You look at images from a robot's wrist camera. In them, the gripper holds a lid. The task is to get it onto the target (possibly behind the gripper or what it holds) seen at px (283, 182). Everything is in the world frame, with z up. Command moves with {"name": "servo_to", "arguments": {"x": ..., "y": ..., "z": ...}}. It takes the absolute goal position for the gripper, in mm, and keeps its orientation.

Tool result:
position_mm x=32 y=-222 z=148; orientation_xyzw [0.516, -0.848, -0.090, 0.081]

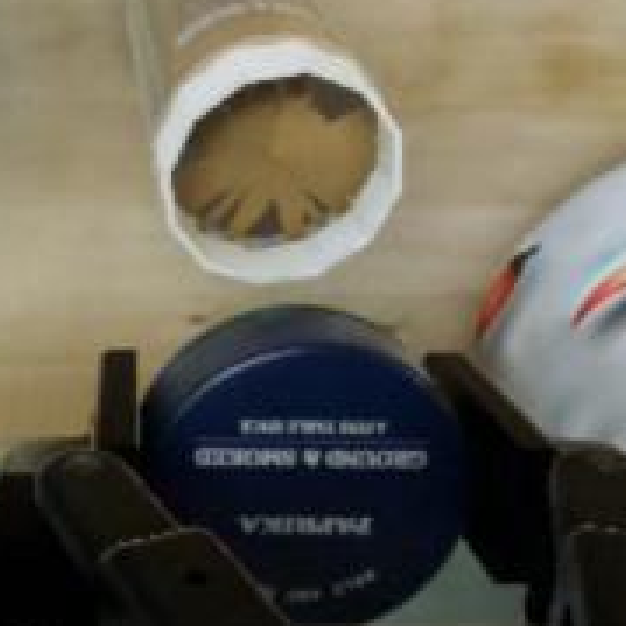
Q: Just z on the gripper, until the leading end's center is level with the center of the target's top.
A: {"name": "servo_to", "arguments": {"x": 32, "y": -222, "z": 104}}
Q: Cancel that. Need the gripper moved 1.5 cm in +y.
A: {"name": "servo_to", "arguments": {"x": 32, "y": -207, "z": 148}}
